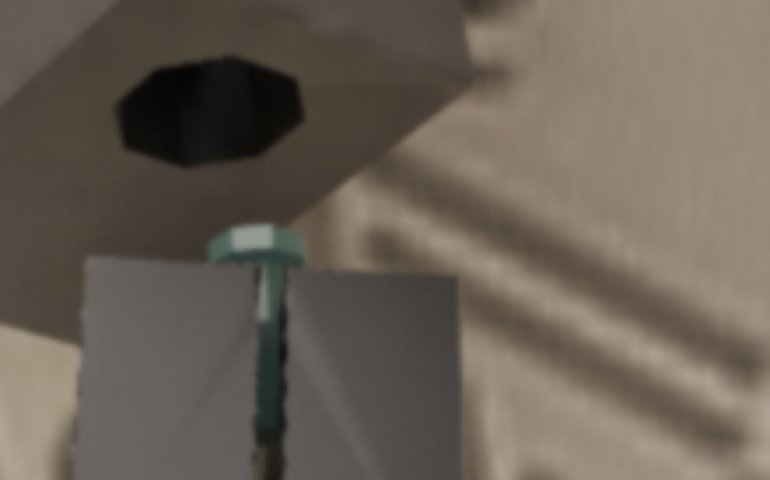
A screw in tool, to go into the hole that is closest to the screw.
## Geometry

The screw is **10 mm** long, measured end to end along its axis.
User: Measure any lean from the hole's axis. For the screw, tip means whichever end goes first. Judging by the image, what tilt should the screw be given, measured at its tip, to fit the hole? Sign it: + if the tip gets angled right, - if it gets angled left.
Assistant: -4°
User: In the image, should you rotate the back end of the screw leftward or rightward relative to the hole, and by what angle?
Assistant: Rightward, 4°
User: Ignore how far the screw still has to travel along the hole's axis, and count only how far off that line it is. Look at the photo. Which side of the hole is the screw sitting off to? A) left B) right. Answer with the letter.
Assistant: B
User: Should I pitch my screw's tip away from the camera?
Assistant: Yes.
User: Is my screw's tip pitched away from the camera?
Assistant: No.
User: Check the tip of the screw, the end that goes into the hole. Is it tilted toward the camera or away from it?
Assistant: Toward the camera
